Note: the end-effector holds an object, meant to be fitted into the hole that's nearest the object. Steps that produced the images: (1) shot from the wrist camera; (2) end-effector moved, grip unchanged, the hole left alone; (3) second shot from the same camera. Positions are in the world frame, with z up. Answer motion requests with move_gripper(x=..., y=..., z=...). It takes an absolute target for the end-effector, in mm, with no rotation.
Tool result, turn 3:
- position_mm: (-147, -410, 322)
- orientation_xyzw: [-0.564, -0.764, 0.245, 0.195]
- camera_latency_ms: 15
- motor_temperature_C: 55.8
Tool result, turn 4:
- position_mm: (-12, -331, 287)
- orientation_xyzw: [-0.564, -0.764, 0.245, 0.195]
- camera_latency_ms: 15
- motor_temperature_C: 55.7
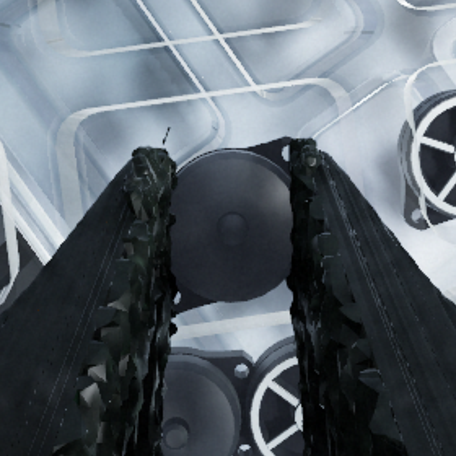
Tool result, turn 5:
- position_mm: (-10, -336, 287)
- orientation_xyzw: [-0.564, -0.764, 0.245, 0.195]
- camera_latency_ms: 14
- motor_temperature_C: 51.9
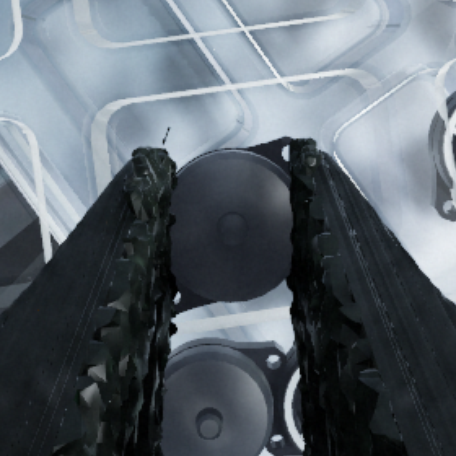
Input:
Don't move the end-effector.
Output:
move_gripper(x=-10, y=-336, z=287)

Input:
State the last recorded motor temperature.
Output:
51.9 C

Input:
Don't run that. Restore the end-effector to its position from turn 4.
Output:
move_gripper(x=-12, y=-331, z=287)
